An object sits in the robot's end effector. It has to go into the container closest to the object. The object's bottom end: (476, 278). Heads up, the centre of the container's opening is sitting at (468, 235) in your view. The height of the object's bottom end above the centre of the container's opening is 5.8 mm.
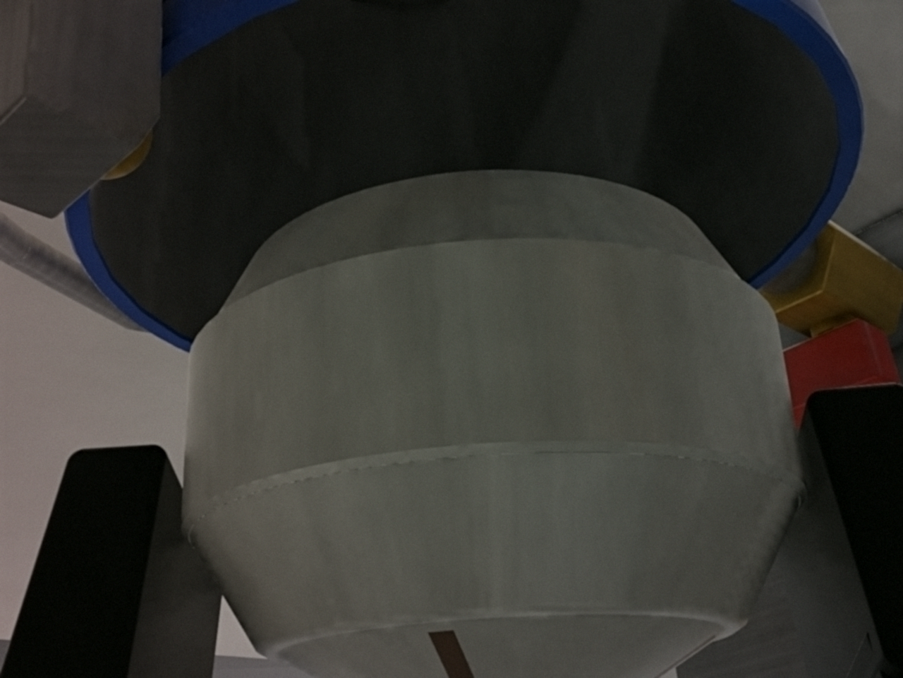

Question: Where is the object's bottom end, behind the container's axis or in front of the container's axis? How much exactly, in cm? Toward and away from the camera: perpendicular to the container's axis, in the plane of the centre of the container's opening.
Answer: 0.3 cm in front
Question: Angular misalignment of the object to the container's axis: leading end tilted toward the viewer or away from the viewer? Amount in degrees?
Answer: 4° toward
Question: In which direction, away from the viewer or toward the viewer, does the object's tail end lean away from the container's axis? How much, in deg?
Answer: 4° away
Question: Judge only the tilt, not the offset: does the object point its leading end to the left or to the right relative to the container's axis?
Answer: Right
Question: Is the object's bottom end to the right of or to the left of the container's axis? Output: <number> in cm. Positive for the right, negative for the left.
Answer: 0.0
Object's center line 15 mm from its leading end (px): (488, 457)
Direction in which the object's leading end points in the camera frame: [-0.05, -0.93, 0.37]
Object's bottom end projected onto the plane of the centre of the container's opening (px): (468, 218)
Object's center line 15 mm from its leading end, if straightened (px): (499, 451)
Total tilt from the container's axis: 5°
